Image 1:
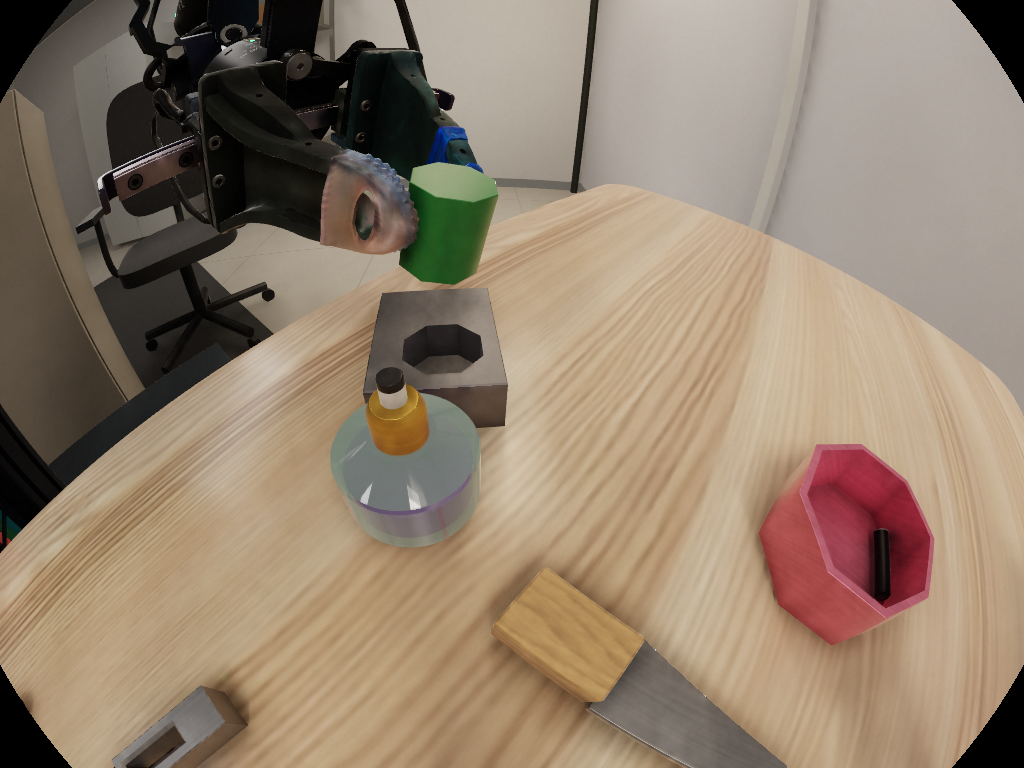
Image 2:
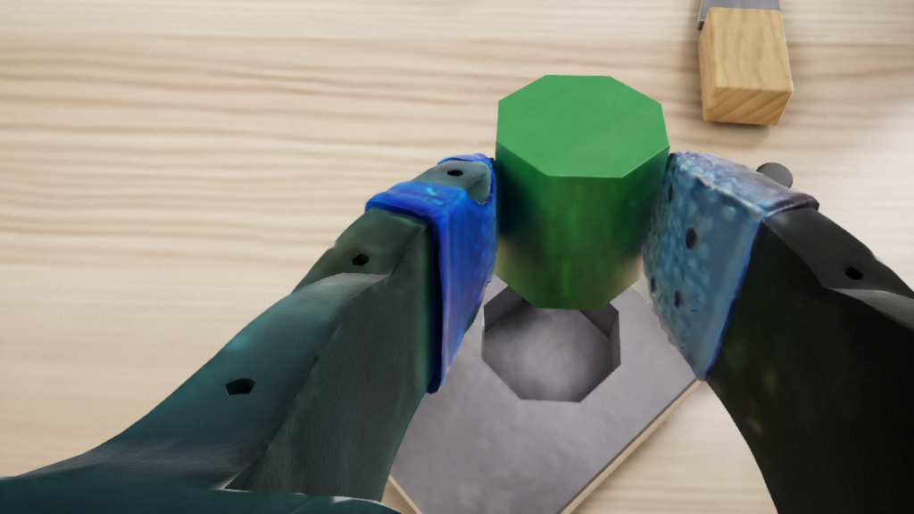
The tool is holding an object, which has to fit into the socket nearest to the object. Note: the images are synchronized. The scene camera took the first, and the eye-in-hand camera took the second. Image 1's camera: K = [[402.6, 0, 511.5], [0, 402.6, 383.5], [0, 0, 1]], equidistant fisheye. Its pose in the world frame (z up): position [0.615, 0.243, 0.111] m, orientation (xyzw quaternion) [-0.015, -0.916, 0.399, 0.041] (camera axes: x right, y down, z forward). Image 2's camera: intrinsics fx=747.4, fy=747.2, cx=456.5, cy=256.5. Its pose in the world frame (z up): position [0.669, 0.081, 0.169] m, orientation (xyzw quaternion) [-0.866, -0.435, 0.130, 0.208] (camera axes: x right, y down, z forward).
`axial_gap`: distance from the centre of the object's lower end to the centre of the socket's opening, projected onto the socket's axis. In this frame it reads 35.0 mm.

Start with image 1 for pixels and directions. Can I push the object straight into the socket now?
No. Tilt the object's upper end 10° to the left and 11° further from the camera, pivoting on its leading end. Then guide it straight in.
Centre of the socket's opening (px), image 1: (442, 347)
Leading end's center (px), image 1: (438, 259)
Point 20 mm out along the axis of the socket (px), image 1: (439, 300)
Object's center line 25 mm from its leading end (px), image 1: (452, 189)
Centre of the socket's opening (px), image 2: (550, 334)
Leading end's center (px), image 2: (565, 255)
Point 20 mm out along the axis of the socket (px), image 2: (557, 293)
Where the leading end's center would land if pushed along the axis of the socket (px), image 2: (551, 334)
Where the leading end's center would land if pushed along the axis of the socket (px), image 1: (442, 347)
